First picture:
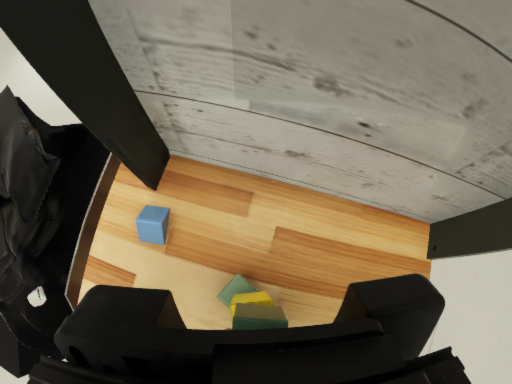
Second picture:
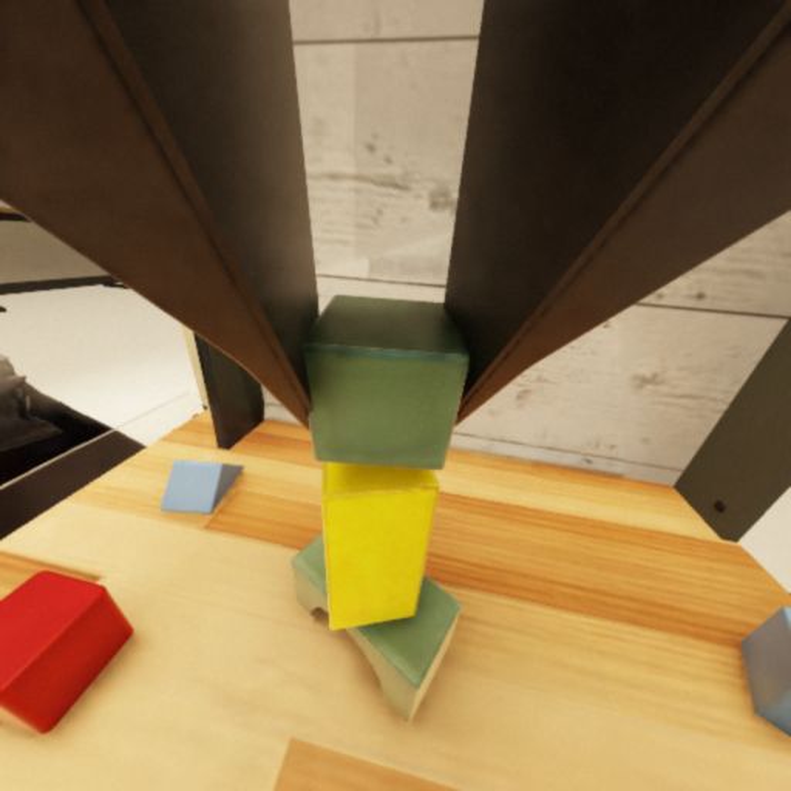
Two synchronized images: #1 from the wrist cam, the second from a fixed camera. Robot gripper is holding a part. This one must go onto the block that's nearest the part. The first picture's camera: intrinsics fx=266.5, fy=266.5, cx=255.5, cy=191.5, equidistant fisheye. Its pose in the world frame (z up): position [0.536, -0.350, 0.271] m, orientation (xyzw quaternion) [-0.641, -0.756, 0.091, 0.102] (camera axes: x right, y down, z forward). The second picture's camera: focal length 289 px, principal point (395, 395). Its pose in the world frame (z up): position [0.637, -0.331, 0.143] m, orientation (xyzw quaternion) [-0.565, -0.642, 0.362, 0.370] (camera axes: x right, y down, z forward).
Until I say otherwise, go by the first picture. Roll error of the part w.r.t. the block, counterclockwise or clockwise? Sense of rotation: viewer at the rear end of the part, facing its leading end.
Clockwise

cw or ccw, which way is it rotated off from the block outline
cw

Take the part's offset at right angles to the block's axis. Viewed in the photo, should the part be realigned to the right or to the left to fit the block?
Left

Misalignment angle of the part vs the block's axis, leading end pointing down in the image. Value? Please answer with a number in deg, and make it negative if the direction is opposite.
-8
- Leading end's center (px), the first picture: (256, 325)
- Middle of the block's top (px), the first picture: (253, 322)
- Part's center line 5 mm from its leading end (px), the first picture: (257, 328)
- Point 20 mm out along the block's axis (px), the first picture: (254, 329)
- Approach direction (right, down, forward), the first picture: [-0.04, 0.27, 0.96]
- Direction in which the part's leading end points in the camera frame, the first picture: [-0.03, 0.14, 0.99]
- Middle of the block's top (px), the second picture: (375, 452)
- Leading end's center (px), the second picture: (383, 425)
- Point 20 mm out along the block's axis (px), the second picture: (378, 387)
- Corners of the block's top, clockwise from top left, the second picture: (324, 425), (413, 421), (441, 485), (320, 496)
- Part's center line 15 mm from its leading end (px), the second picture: (386, 377)
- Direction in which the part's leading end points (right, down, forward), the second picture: [-0.07, 0.81, 0.58]
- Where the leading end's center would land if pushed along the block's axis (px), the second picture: (382, 451)
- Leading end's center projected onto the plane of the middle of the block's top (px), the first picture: (256, 322)

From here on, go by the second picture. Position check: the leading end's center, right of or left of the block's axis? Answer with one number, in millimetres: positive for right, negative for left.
1.7

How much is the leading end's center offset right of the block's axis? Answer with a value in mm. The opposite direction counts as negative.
1.7
